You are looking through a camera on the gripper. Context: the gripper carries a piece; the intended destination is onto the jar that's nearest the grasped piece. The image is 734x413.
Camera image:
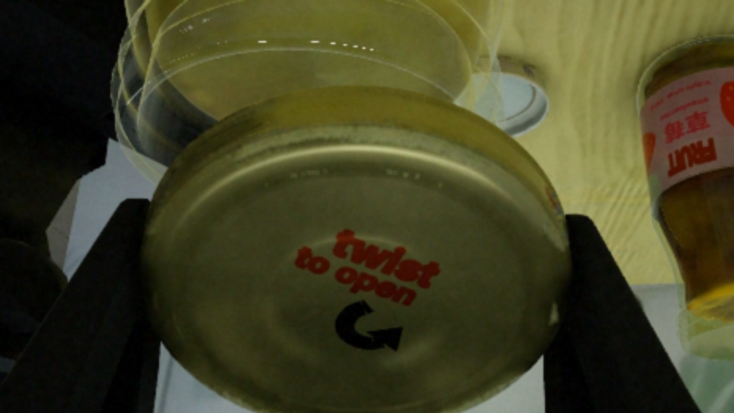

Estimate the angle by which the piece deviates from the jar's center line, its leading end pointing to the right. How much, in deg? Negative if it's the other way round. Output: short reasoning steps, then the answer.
Leading end at (358, 264)
10 mm back along its center line: (356, 318)
If it were straight, that would be at (356, 335)
The difference has a component of 1.1 px to the left
At about 7.82 px/mm, that's 1.1 / 7.82 = 0.1 mm
Its rear end leans asin(0.1 / 10) = 1° that way, so its leading end points to the right
So: 1
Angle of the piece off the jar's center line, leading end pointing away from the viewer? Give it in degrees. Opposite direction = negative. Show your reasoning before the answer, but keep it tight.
If it were straight, the piece would be seen about 67° from end-on
It's seen about 43° from end-on
Its rear end leans 67 - 43 = 24° toward the viewer, so its leading end points away from the viewer
So: 24
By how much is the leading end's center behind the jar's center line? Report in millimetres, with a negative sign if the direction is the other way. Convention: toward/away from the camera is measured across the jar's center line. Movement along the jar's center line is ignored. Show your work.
Leading end at (358, 264), jar at (309, 157)
Gap along the axis ≈ 12.5 mm
Pushed straight on, it lands at (360, 182)
Its miss has a component of 22.4 px away from the viewer
Scale that way ≈ 3.54 px/mm
Offset = 22.4 / 3.54 = 6.3 mm
So: 6.3
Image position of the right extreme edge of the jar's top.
(496, 167)
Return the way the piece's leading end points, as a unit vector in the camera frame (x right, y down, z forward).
[-0.01, -0.65, 0.76]
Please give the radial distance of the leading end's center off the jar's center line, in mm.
9.5 mm
